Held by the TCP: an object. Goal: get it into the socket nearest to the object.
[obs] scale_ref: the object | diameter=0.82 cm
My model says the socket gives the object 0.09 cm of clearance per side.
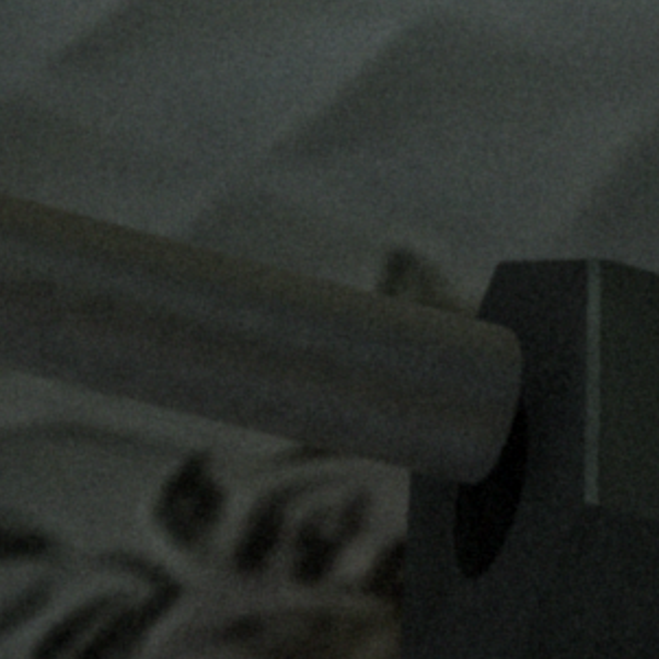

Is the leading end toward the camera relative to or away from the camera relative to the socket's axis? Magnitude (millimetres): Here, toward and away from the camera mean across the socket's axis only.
toward, 4.4 mm
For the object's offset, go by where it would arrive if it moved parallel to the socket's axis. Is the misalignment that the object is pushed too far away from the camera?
No
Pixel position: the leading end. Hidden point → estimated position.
[488, 406]
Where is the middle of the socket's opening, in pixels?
[490, 484]
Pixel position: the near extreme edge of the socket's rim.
[521, 493]
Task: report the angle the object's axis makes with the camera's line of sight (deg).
71°
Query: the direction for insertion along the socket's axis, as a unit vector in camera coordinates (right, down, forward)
[0.92, 0.27, 0.27]
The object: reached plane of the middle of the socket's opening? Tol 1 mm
no
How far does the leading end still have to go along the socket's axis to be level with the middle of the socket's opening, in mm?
2.6 mm
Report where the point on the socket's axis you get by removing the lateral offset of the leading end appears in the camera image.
[444, 473]
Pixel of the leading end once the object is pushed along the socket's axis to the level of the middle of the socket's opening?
[535, 417]
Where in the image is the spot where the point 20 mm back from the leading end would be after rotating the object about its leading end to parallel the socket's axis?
[121, 313]
